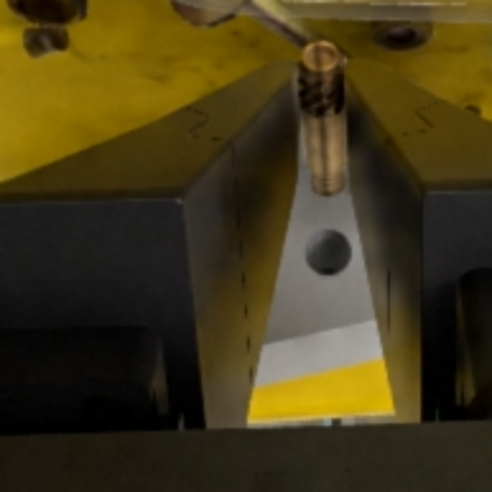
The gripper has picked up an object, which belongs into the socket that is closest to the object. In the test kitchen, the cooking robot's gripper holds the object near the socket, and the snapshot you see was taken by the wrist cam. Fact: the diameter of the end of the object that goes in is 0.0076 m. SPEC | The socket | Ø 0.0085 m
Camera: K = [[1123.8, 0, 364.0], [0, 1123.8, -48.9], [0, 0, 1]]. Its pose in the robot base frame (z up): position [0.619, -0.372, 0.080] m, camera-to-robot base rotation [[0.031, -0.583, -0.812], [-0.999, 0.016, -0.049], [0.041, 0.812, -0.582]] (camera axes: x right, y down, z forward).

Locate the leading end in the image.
[327, 180]
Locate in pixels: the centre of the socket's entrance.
[328, 252]
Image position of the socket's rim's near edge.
[327, 275]
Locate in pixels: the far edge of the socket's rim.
[328, 229]
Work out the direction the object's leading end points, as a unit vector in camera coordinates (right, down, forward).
[0.01, 0.72, 0.69]
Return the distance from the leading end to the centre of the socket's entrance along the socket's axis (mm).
12.9 mm
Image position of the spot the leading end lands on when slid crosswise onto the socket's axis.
[328, 224]
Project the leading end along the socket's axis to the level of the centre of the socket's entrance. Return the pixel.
[327, 209]
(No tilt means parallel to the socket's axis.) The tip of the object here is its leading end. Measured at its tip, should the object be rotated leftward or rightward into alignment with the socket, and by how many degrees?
Leftward, 2°
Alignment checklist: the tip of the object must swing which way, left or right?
left
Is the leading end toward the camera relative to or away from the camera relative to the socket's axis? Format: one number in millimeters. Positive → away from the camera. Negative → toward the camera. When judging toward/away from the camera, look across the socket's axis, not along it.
+8.0
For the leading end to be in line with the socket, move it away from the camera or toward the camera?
Toward
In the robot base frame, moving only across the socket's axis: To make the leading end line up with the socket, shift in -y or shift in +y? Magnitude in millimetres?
+y, 0.1 mm
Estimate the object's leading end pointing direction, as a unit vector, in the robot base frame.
[-0.98, -0.03, 0.19]
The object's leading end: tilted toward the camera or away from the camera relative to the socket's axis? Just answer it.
Toward
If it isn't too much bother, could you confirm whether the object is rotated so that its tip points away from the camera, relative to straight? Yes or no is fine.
No
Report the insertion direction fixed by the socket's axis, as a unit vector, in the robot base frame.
[-1.00, 0.00, 0.00]
